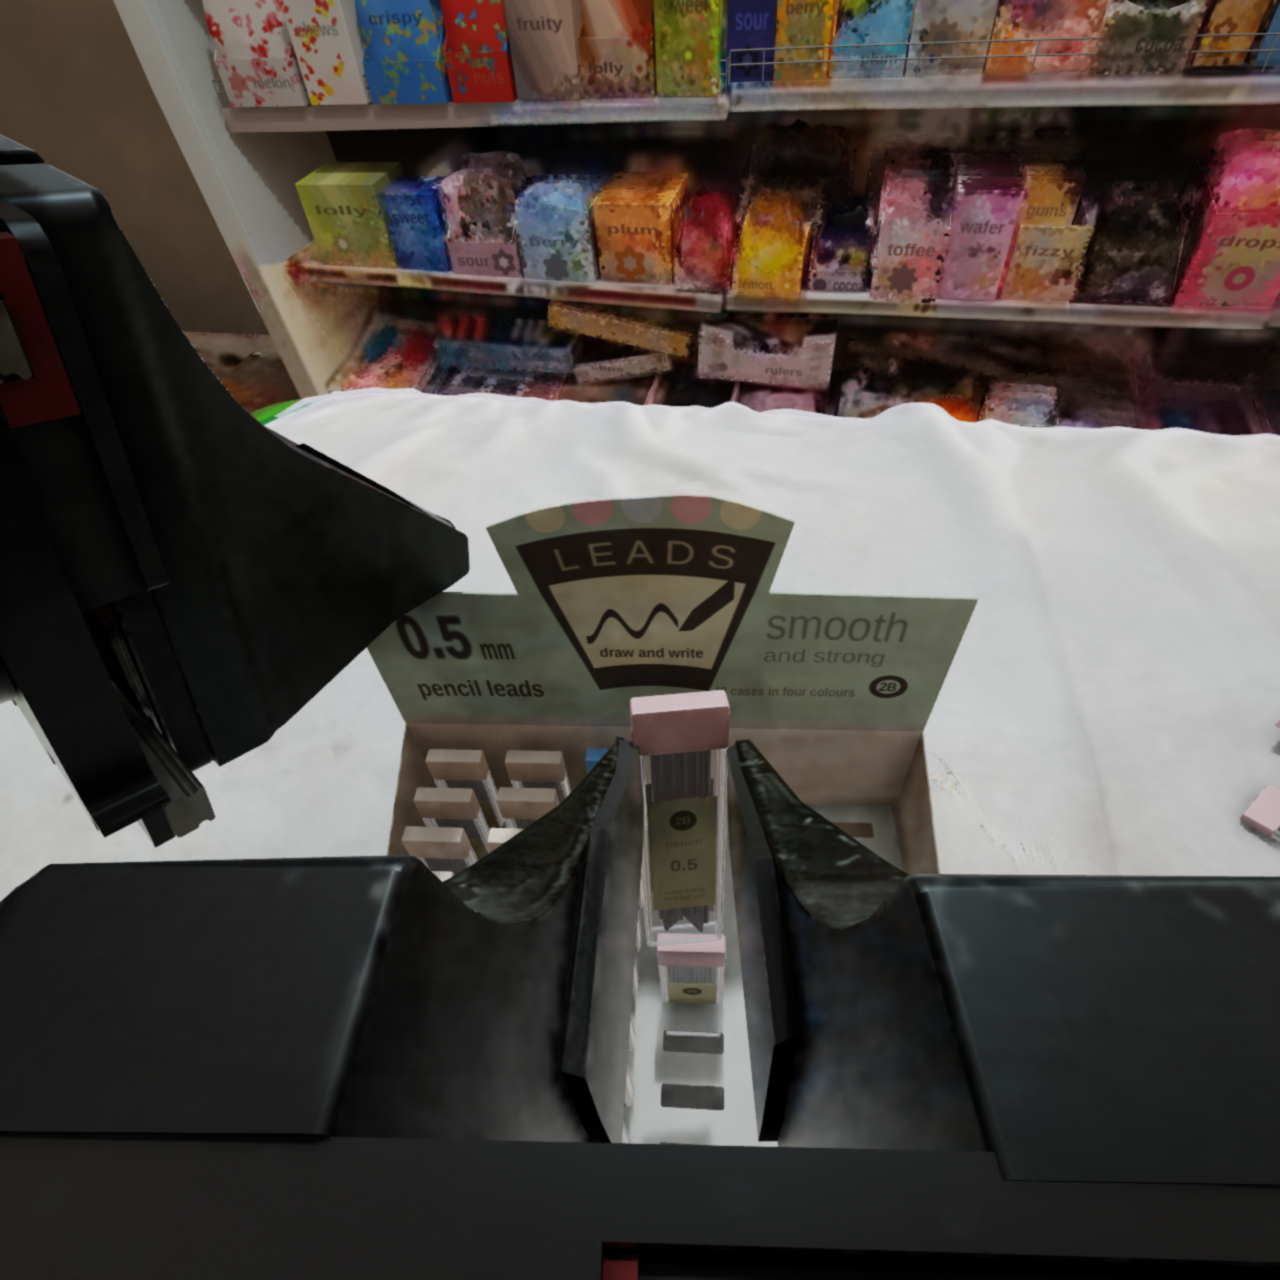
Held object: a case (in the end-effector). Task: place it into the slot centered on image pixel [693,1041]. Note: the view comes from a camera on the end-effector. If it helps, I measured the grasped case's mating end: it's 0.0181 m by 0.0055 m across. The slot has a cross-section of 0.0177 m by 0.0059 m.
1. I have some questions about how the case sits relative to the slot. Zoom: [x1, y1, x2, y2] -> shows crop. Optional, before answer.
[490, 650, 950, 1110]
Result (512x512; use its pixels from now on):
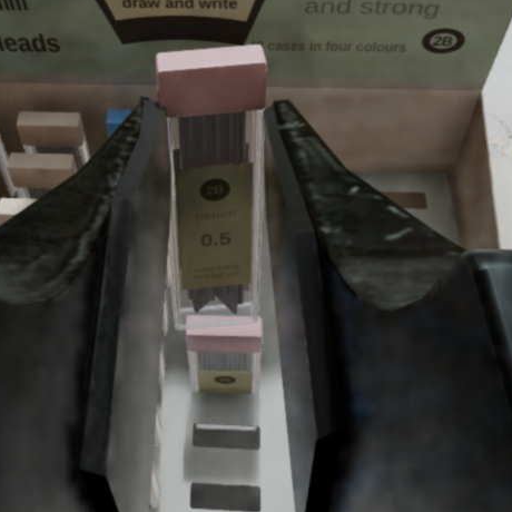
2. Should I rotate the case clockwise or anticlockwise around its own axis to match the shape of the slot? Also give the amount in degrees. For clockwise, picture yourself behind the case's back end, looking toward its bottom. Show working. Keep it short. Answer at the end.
Across its bottom, its midline runs from x=174, y=320 to x=256, y=312
Matched to the slot, that would run from x=174, y=315 to x=257, y=318
So it's rolled about 9° anticlockwise
So: Clockwise, 9°
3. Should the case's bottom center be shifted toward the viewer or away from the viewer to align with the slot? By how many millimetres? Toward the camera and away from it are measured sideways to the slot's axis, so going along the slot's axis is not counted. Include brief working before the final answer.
Bottom at x=215, y=316, slot at x=226, y=436
Gap along the axis ≈ 59.4 mm
Pushed straight in, it lands at x=219, y=405
Its miss has a component of 31.3 px away from the viewer
Scale that way ≈ 4.07 px/mm
Offset = 31.3 / 4.07 = 7.7 mm
So: Toward, 7.7 mm
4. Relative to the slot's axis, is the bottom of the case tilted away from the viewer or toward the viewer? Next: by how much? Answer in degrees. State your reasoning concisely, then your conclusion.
Bottom at x=215, y=316
50 mm back along its center line: x=212, y=155
If it were straight, that would be at x=210, y=202
The difference has a component of 50.0 px away from the viewer
At about 4.96 px/mm, that's 50.0 / 4.96 = 10.1 mm
Its back end leans asin(10.1 / 50) = 12° that way, so its bottom points toward the viewer
So: Toward, 12°
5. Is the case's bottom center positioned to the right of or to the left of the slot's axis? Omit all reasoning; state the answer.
Left
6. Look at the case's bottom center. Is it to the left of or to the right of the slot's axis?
Left
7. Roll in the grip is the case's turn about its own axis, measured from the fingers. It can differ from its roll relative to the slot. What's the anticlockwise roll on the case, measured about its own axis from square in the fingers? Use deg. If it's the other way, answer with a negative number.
7
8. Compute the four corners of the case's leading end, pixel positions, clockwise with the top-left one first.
x=173, y=309, x=254, y=301, x=259, y=323, x=175, y=332
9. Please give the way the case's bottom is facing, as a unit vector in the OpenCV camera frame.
[0.04, 0.81, 0.58]
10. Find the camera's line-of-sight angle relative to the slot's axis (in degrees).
15°
